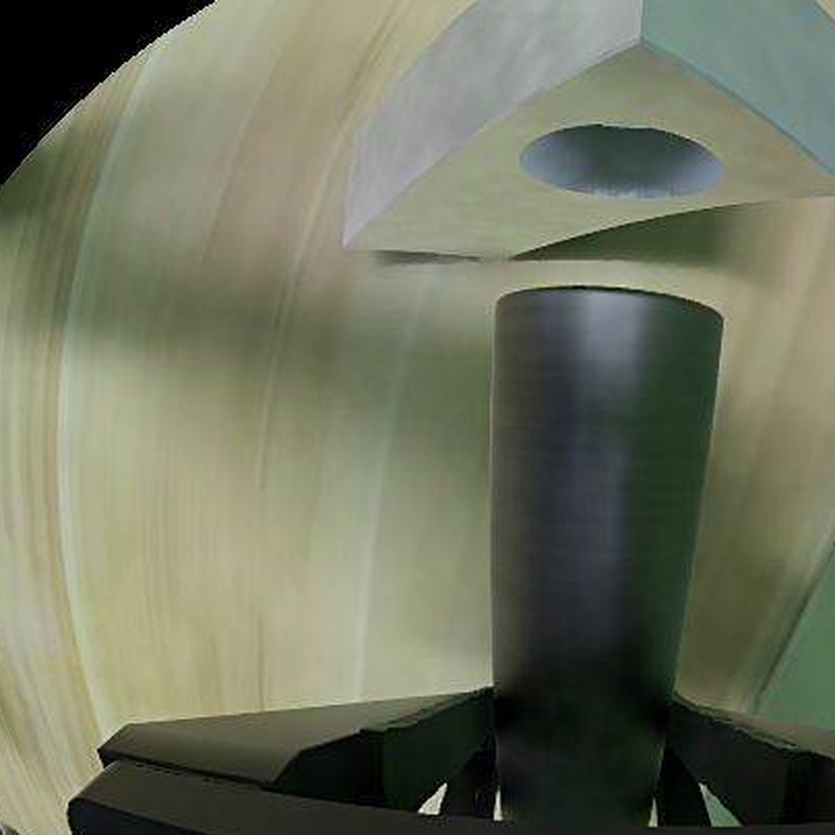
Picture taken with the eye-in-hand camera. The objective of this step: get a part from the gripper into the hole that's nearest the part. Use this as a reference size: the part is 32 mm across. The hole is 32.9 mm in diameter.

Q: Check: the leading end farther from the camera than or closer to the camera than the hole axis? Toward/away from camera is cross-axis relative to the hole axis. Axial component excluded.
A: Closer
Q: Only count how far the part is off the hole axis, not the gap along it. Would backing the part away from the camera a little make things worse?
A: No
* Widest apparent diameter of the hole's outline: 205 px
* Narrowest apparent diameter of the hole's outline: 73 px
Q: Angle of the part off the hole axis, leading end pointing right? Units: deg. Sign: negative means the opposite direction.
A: 0
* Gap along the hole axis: 27.9 mm
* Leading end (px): x=610, y=305
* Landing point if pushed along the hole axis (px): x=623, y=138
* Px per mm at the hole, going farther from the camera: 2.2
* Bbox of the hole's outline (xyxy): [519, 123, 723, 198]
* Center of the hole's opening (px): x=621, y=166
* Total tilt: 0°
